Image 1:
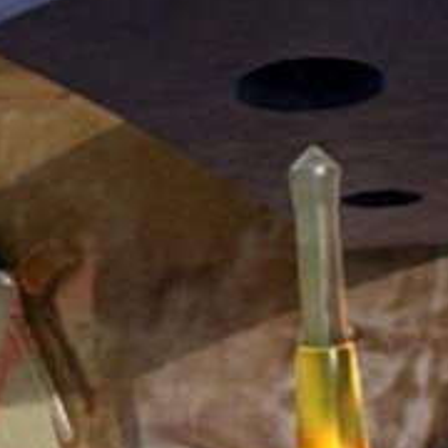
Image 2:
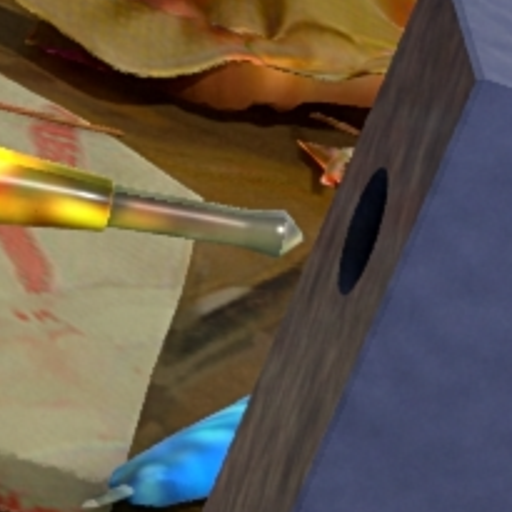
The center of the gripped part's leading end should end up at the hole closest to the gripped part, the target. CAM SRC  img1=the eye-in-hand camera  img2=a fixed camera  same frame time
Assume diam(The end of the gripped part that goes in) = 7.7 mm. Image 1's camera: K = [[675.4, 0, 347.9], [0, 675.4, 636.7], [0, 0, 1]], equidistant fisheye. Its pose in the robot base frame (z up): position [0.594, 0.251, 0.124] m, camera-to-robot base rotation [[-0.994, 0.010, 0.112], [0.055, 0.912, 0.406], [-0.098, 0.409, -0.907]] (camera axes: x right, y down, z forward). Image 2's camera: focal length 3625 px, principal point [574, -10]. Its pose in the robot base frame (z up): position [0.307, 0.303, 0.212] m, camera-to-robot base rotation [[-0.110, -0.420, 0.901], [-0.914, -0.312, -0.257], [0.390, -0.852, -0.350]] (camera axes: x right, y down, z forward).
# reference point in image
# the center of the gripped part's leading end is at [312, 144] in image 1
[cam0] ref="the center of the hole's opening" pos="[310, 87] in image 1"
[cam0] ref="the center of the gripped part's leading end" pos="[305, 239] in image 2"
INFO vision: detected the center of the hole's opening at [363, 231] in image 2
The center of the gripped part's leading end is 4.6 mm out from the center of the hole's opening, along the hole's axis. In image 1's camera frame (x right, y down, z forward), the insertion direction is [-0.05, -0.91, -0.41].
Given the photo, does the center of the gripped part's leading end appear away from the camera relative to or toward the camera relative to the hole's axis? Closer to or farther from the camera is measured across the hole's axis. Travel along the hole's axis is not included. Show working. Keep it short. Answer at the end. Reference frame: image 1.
Image 1: leading end at [312, 144], hole at [310, 87]
Image 2: leading end at [305, 239], hole at [363, 231]
Let g be the gap along the axis, d the offset away from image 1's camera, and s the offset to the right in image 1
s ≈ -0.1 mm
In image 1 it looks 5.3 mm out along the axis: 0.92 g + 0.39 d = 5.3
In image 2 it looks 2.3 mm across the axis (down is positive): 0.83 d + 0.55 s = 2.3
Solving: g = 4.6 mm, d = 2.8 mm
So: away
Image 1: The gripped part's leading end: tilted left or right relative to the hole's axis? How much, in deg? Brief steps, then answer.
Leading end at [312, 144]
20 mm back along its center line: [326, 362]
If it were straight, that would be at [325, 365]
The difference has a component of 0.7 px right
At about 11.45 px/mm, that's 0.7 / 11.45 = 0.1 mm
Its tail end leans asin(0.1 / 20) = 0° that way
So: 0°
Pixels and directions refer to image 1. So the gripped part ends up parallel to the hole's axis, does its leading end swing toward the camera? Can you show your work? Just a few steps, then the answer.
If it were straight, the gripped part would be seen about 72° from end-on
It's seen about 81° from end-on
Its tail end leans 81 - 72 = 9° away from the camera, so its leading end points toward the camera
So: no
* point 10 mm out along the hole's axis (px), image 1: [316, 194]
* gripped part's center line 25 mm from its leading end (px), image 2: [37, 192]
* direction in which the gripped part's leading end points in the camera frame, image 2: [0.97, 0.18, 0.18]
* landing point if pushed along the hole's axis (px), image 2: [351, 253]
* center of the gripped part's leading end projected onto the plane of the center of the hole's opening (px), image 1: [309, 98]
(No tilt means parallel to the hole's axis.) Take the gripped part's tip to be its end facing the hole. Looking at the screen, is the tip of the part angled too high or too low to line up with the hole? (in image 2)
Too high
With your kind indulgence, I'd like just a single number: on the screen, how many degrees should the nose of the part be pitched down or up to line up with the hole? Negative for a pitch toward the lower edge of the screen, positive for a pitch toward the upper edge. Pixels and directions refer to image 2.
-8°
